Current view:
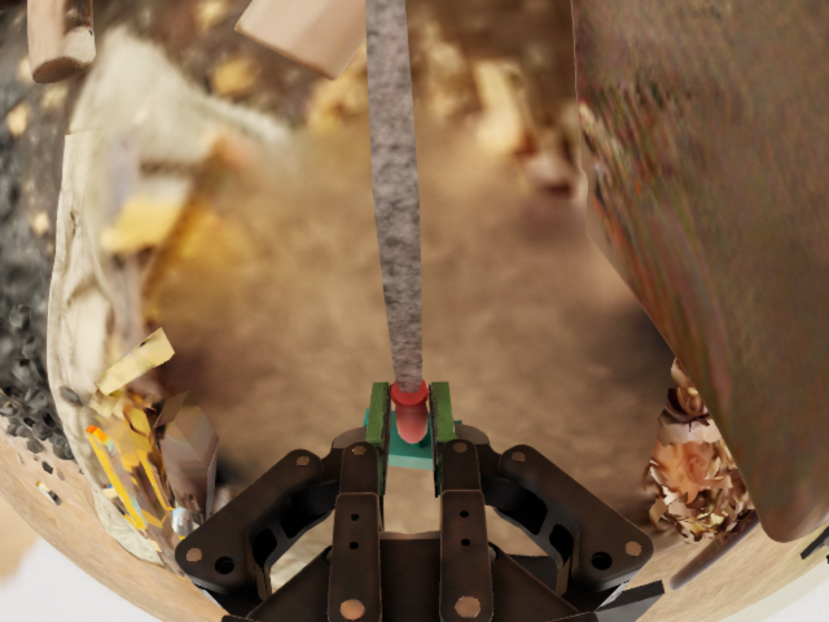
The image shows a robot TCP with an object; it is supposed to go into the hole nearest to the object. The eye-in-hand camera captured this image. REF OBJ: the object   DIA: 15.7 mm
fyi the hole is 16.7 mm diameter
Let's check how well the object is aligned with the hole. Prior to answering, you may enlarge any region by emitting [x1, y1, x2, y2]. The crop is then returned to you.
[330, 370, 460, 500]
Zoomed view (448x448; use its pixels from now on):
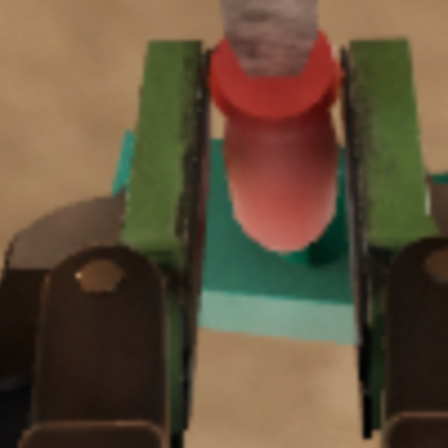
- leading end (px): [285, 217]
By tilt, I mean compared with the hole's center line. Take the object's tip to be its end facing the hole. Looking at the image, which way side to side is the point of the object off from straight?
Left
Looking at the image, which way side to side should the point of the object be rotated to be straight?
Right
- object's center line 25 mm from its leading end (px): [281, 166]
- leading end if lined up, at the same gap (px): [308, 210]
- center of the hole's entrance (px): [315, 217]
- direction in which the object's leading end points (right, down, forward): [0.02, 0.59, 0.81]
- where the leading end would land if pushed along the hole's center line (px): [293, 224]
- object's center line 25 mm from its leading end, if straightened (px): [235, 168]
